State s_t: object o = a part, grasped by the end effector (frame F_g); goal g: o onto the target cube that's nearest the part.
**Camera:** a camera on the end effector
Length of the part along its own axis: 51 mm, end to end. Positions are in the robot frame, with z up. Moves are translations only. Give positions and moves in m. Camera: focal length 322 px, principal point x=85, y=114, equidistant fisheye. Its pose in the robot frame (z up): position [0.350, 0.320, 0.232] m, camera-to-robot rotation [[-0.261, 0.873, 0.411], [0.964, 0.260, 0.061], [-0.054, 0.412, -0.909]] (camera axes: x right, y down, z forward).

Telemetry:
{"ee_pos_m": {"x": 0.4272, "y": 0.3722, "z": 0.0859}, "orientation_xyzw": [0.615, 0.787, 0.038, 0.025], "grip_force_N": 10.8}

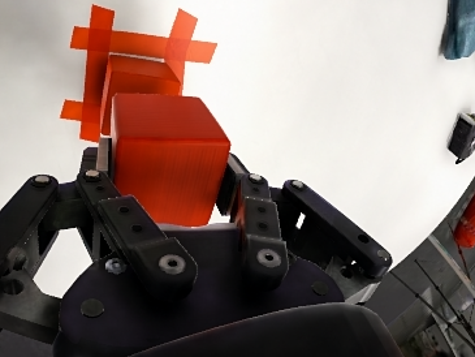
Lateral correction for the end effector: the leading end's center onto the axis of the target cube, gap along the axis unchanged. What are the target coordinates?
{"x": 0.4309, "y": 0.3698, "z": 0.0859}
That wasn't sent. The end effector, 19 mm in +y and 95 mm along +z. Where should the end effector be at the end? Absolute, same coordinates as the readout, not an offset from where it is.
{"x": 0.4272, "y": 0.3912, "z": 0.1809}
